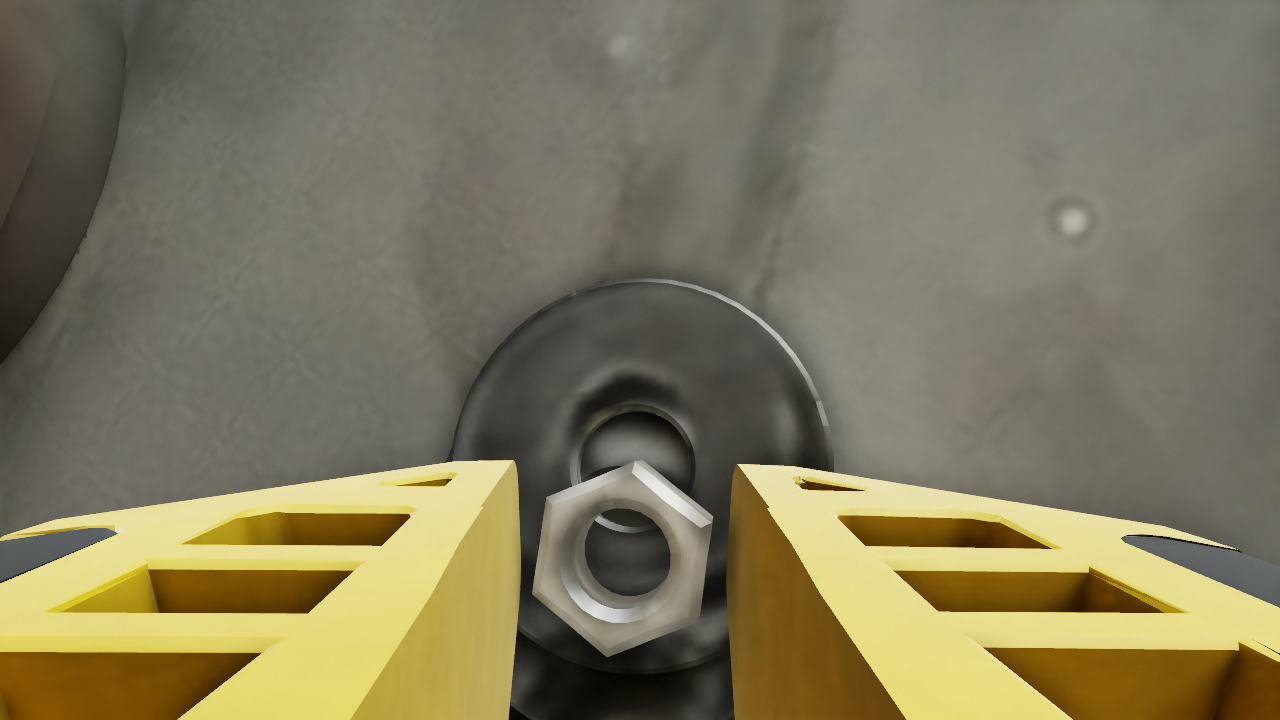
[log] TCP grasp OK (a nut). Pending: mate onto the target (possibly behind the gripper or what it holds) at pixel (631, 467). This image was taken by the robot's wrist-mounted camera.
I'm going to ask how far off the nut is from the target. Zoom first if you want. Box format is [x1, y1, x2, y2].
[360, 50, 1030, 720]
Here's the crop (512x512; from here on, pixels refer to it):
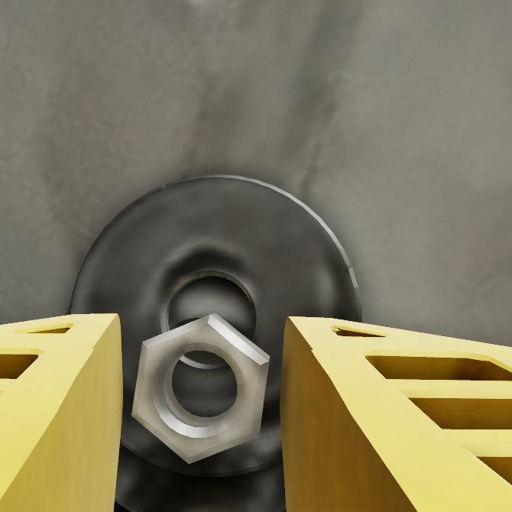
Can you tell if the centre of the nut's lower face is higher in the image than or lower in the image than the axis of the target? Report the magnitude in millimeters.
lower, 9 mm
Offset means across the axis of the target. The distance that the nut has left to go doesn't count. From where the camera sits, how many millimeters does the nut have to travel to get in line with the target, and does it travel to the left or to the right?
2 mm, to the left
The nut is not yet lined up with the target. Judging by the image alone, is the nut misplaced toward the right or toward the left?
Toward the right
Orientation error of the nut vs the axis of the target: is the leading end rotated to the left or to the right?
left
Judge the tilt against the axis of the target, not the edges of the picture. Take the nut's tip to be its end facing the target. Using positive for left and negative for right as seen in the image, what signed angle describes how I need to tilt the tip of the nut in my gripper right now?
-6°
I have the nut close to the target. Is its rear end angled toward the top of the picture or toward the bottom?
Bottom
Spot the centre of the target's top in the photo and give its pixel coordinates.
[207, 318]
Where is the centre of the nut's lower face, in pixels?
[206, 381]
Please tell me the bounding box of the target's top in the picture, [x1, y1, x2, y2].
[66, 173, 361, 477]
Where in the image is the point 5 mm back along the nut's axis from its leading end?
[201, 386]
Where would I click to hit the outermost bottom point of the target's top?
[207, 478]
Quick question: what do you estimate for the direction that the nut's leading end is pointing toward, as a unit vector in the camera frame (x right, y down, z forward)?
[0.11, 0.09, 0.99]
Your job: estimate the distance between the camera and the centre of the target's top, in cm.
9.6 cm
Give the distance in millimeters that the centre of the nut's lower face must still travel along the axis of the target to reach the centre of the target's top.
Unclear when looking along the axis: roughly 0 to 11 mm. A side view would help.
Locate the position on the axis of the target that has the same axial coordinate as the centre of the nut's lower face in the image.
[192, 313]
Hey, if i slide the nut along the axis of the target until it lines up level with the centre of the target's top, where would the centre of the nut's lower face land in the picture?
[220, 380]
